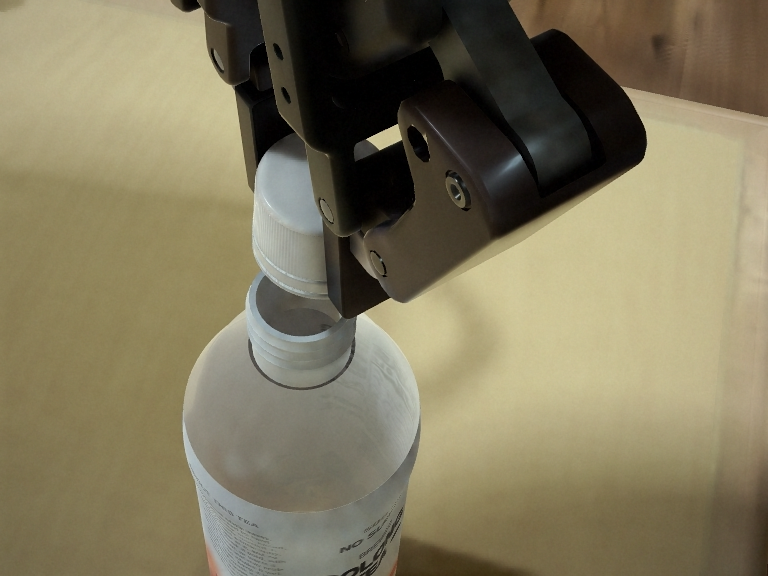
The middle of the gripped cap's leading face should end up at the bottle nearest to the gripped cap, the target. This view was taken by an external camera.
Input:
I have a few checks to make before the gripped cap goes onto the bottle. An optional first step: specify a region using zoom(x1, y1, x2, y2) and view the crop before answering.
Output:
zoom(180, 130, 420, 370)
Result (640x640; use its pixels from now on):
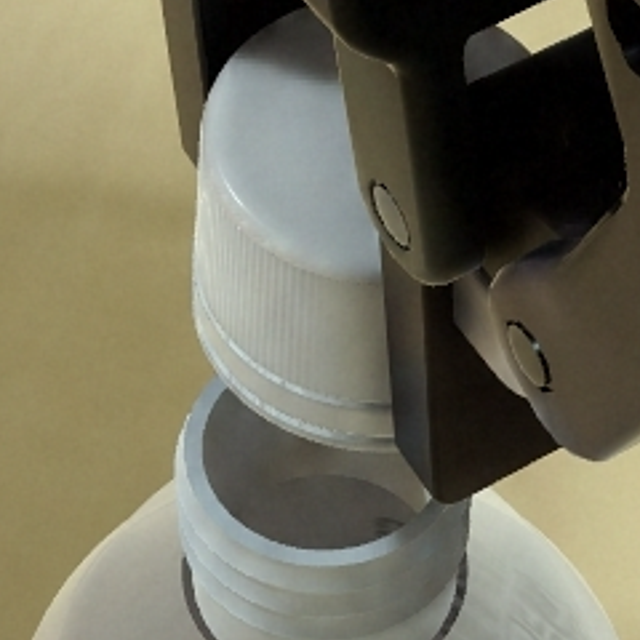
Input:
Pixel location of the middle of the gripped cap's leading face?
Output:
(381, 296)
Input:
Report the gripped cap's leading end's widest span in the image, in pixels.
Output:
377 px
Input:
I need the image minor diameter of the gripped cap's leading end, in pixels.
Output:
305 px
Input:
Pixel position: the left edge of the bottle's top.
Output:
(181, 445)
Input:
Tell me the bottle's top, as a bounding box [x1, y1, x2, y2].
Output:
[183, 331, 464, 567]
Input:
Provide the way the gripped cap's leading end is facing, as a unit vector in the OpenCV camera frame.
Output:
[-0.06, 0.55, 0.83]
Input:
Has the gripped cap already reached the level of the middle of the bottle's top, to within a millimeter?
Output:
no
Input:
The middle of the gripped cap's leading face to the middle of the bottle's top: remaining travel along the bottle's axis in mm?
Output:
15.2 mm
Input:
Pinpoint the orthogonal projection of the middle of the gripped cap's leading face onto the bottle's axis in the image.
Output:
(323, 348)
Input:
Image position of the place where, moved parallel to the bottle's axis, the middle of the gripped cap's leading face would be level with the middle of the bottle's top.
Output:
(379, 396)
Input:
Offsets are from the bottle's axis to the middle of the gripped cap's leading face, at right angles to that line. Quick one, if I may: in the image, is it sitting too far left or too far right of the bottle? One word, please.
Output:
right
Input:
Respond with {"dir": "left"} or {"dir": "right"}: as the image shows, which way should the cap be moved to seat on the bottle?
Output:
{"dir": "left"}
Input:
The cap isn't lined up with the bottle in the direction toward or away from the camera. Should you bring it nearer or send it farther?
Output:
Nearer
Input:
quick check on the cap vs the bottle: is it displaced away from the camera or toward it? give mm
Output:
away from the camera, 5.5 mm
